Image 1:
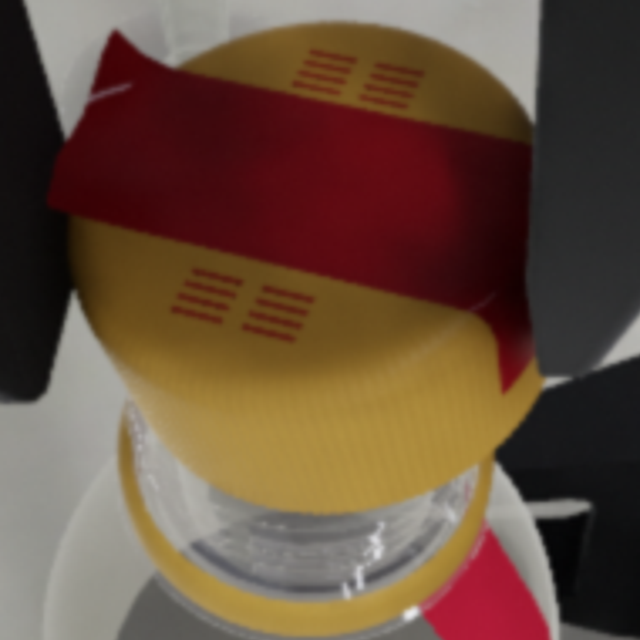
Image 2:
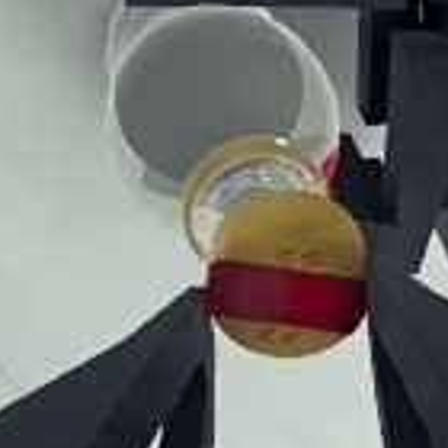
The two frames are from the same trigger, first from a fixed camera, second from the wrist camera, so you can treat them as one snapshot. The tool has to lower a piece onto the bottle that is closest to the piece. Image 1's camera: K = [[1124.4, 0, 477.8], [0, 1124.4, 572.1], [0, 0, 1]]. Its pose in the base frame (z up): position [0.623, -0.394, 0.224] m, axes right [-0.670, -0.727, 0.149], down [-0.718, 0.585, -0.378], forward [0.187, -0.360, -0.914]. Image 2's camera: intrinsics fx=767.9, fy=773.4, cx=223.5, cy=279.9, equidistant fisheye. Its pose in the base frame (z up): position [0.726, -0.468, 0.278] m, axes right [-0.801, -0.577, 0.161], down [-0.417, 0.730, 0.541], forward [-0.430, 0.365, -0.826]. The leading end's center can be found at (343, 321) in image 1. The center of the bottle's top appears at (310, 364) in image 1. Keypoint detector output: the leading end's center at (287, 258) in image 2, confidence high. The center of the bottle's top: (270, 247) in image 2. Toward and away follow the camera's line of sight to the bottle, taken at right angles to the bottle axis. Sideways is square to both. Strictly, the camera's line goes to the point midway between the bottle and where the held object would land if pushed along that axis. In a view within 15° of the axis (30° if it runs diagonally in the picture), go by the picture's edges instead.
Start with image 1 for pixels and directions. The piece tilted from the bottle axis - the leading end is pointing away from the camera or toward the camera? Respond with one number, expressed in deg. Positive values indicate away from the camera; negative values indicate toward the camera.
-2
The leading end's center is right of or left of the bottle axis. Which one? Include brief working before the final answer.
Leading end at (343, 321), bottle at (310, 364)
Gap along the axis ≈ 5.5 mm
Pushed straight on, it lands at (340, 365)
Its miss has a component of 29.8 px right
Scale that way ≈ 13.85 px/mm
Offset = 29.8 / 13.85 = 2.2 mm
Final answer: right
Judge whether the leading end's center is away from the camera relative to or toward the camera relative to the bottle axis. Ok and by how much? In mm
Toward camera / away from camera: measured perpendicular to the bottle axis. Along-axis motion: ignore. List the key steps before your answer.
Image 1: leading end at (343, 321), bottle at (310, 364)
Image 2: leading end at (287, 258), bottle at (270, 247)
Let g be the gap along the axis, d the offset away from image 1's camera, and s the offset to the right in image 1
s ≈ 2.2 mm
In image 1 it looks 3.0 mm out along the axis: 0.54 g + 0.84 d - 0.02 s = 3.0
In image 2 it looks 3.2 mm out along the axis: 0.55 g - 0.83 d + 0.13 s = 3.2
Solving: g = 5.5 mm, d = 0.1 mm
Final answer: away, 0.1 mm
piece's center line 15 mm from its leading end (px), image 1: (294, 159)
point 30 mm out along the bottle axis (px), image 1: (318, 25)
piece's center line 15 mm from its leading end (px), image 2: (287, 305)
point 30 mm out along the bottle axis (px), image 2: (308, 340)
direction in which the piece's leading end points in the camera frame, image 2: [0.06, -0.56, 0.82]
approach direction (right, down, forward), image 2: [-0.16, -0.54, 0.83]
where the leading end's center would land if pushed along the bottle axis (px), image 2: (280, 243)
